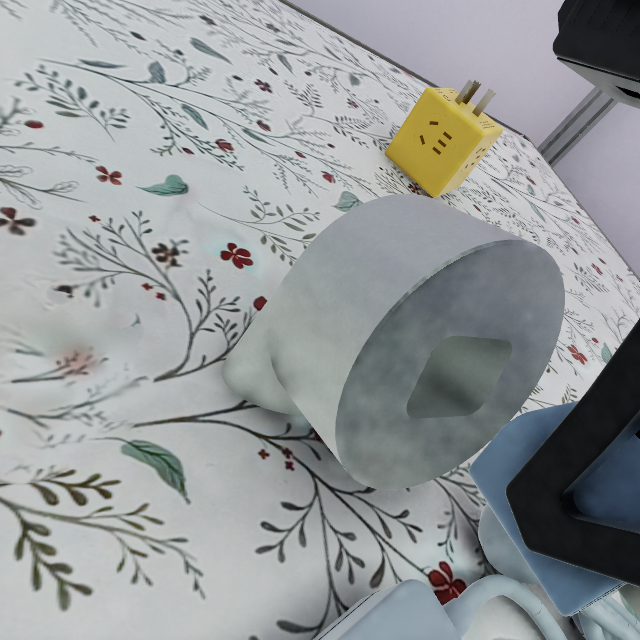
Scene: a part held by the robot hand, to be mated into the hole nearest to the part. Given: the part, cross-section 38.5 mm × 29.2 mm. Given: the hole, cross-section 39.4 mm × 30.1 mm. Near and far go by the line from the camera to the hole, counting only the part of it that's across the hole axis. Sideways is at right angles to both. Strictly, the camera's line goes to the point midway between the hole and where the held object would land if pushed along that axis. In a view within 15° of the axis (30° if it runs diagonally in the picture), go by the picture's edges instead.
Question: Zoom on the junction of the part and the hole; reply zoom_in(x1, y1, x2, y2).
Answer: zoom_in(290, 240, 640, 590)
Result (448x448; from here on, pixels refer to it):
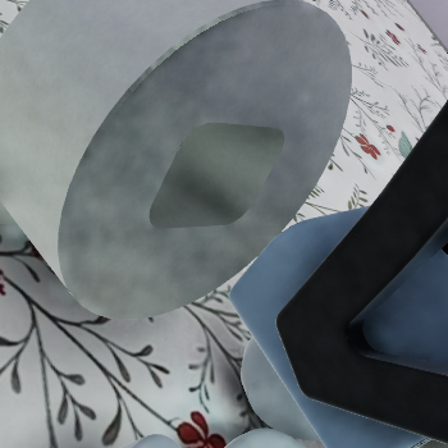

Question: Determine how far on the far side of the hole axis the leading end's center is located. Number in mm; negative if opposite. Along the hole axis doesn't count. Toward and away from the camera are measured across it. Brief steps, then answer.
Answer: Leading end at [310, 248], hole at [219, 177]
Gap along the axis ≈ 27.7 mm
Pushed straight in, it lands at [220, 177]
Its miss has a component of 0.5 px further from the camera
Scale that way ≈ 2.16 px/mm
Offset = 0.5 / 2.16 = 0.2 mm
Answer: 0.2

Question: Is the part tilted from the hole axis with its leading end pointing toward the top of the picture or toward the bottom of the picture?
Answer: Up

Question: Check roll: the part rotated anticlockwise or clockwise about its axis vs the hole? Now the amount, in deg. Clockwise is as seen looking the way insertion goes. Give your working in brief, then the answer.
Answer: Across its leading end, its midline runs from [276, 285] to [349, 205]
Matched to the hole, that would run from [268, 287] to [357, 204]
So it's rolled about 11° anticlockwise
Answer: 11° anticlockwise
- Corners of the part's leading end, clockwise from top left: [283, 219], [406, 193], [331, 270], [213, 302]
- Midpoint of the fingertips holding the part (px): [349, 340]
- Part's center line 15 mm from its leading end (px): [358, 309]
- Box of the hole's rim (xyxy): [139, 120, 293, 229]
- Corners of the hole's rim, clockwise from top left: [192, 120], [293, 129], [241, 224], [139, 229]
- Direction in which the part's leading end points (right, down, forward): [-0.38, -0.68, 0.63]
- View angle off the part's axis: 74°
